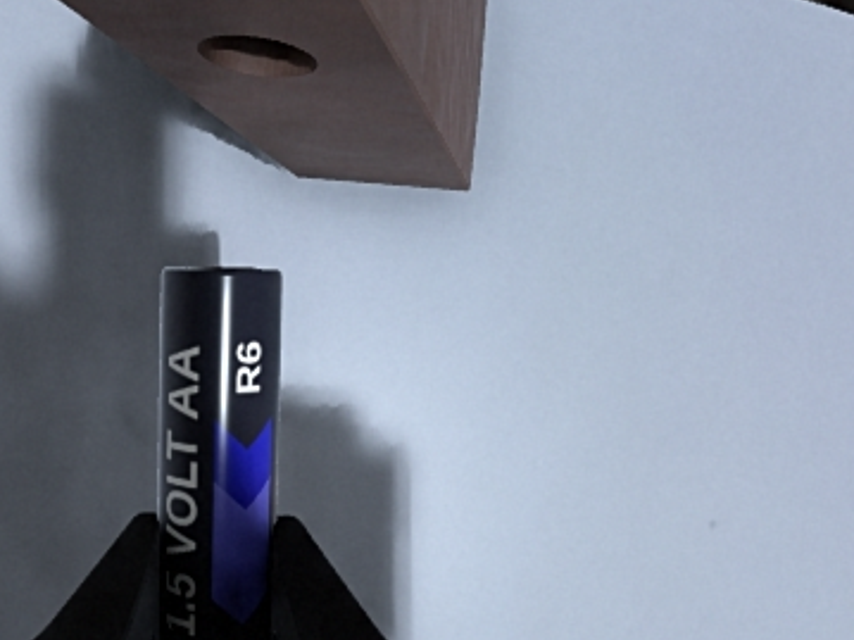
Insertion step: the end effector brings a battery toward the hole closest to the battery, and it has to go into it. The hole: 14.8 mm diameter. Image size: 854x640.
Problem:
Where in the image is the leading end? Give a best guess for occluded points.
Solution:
(222, 266)
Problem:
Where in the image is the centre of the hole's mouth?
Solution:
(257, 57)
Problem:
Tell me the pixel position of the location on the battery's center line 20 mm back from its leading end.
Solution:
(218, 436)
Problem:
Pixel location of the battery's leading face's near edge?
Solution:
(222, 267)
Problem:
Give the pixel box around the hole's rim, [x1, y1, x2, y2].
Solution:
[197, 35, 317, 77]
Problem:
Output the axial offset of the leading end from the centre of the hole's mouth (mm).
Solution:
25.7 mm
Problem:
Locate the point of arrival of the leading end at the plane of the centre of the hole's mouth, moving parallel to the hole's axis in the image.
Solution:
(255, 57)
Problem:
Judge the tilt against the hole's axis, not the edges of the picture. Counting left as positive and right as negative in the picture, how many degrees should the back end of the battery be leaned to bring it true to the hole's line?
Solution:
8°
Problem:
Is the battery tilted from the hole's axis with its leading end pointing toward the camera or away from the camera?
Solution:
Toward
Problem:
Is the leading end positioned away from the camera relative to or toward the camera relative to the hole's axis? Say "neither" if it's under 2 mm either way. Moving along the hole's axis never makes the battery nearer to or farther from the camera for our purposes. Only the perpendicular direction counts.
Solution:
neither
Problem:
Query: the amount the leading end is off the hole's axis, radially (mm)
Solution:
0.3 mm
